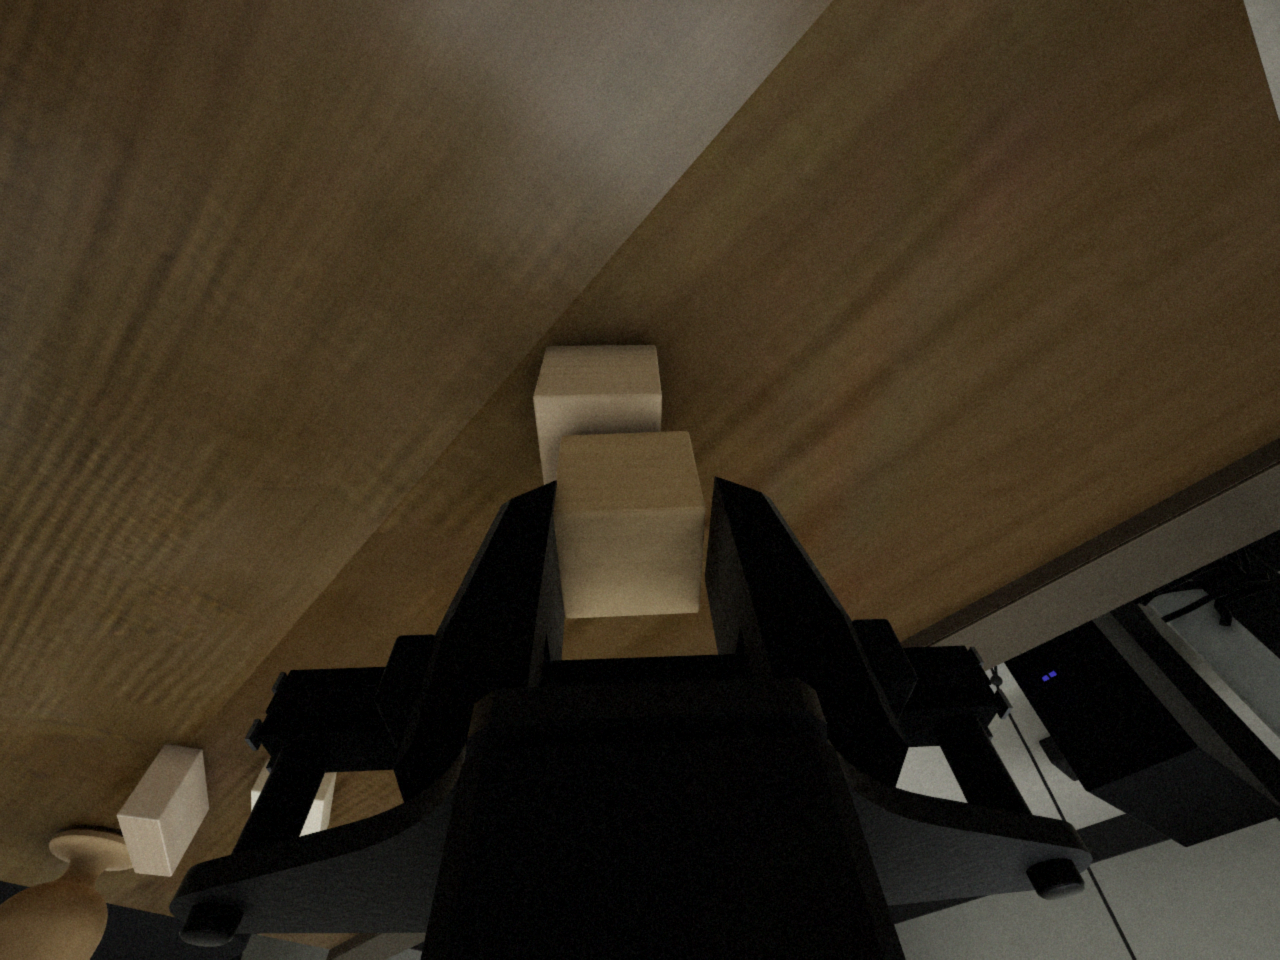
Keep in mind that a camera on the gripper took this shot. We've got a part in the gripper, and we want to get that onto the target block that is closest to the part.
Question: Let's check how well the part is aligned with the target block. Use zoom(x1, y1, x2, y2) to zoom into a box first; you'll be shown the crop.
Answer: zoom(470, 310, 760, 600)
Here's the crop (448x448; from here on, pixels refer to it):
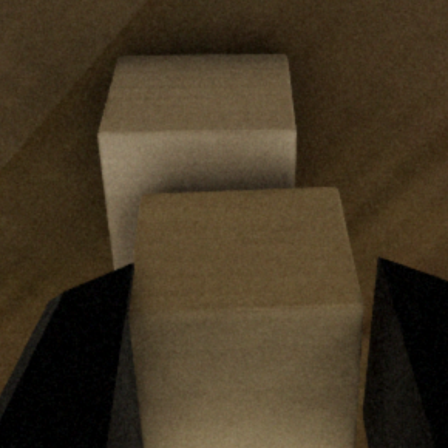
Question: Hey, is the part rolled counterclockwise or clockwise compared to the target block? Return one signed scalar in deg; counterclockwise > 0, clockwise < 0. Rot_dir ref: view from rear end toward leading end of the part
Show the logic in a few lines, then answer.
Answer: Across its leading end, its midline runs from [150, 272] to [335, 264]
Matched to the target block, that would run from [149, 270] to [335, 266]
So it's rolled about 1° counterclockwise
Final answer: 1
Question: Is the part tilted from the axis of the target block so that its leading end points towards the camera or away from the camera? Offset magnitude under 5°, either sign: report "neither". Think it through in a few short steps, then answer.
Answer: If it were straight, the part would be seen about 36° from end-on
It's seen about 36° from end-on
Its rear end leans 36 - 36 = 0°
Final answer: neither
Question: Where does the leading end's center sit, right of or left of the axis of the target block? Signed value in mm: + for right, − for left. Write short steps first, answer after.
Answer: Leading end at [242, 268], target block at [200, 216]
Gap along the axis ≈ 3.2 mm
Pushed straight on, it lands at [242, 255]
Its miss has a component of 42.6 px right
Scale that way ≈ 6.61 px/mm
Offset = 42.6 / 6.61 = 6.4 mm
Final answer: 6.4
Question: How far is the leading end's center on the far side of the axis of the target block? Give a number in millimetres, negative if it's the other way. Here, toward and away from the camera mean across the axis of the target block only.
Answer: 7.0
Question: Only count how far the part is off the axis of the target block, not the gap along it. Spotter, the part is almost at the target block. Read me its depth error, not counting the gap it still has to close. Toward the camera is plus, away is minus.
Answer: -7.0 mm
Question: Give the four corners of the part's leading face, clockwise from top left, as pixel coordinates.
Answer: [140, 192], [338, 184], [332, 335], [158, 343]
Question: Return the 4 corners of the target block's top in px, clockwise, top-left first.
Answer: [95, 133], [297, 130], [293, 289], [115, 292]
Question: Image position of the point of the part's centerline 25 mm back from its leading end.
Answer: [247, 382]
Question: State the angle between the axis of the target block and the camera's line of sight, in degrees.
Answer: 33°
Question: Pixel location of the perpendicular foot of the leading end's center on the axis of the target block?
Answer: [200, 228]
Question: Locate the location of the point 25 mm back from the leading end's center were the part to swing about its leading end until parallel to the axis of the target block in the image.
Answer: [244, 384]
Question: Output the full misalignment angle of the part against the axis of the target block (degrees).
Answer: 1°
